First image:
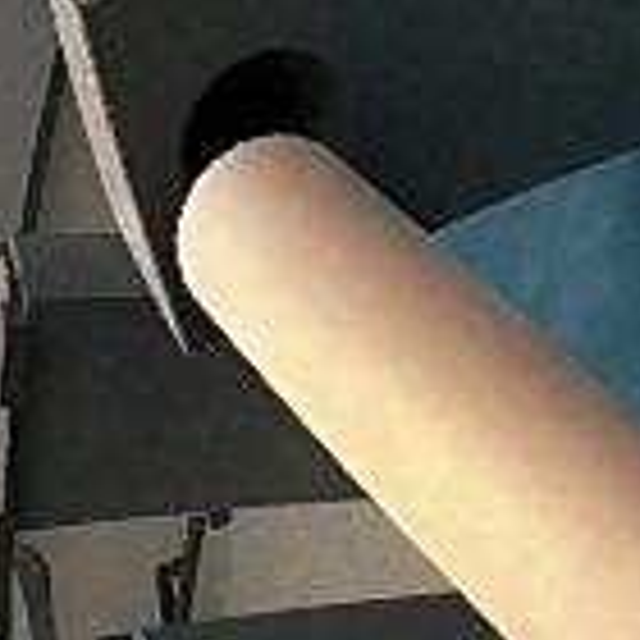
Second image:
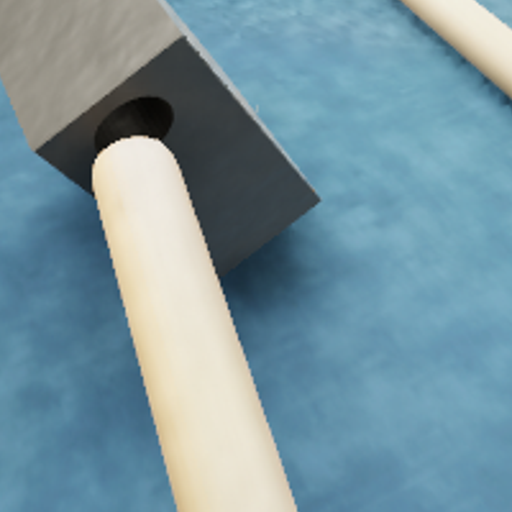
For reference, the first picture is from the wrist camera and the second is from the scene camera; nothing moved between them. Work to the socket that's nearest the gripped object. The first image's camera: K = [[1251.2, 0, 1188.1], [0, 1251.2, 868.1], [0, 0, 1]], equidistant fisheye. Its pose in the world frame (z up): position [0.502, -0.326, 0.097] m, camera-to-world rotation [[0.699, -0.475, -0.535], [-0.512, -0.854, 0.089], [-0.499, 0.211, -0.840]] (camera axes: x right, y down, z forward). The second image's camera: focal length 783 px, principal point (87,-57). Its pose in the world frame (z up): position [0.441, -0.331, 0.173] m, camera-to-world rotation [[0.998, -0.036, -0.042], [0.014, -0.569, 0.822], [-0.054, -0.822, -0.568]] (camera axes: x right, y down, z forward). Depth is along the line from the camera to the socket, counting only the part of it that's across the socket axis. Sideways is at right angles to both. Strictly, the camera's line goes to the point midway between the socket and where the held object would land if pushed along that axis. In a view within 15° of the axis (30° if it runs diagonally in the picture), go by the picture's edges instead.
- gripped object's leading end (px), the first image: (241,202)
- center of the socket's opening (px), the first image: (268,141)
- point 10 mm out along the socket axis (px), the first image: (297,169)
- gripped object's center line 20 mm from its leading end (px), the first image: (352,318)
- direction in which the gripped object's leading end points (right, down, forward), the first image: [-0.75, -0.66, 0.01]
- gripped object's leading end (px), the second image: (127,149)
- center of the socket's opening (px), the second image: (134,129)
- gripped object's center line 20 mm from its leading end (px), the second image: (159,263)
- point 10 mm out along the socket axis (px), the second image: (157,170)
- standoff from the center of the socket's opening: 5.9 mm
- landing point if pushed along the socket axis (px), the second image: (114,125)
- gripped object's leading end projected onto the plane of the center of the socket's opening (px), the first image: (226,185)
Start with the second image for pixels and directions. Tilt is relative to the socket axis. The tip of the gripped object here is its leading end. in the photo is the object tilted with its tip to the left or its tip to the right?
right
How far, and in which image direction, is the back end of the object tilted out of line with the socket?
12° to the left
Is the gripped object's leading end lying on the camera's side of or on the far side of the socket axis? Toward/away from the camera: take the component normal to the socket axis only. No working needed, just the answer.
camera's side
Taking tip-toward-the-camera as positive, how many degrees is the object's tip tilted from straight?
10 degrees
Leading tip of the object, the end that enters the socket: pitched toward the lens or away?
Toward the lens
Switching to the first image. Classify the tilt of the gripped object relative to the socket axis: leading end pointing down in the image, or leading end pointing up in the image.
up
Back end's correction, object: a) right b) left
b
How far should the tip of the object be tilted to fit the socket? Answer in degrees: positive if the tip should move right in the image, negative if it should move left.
+4°
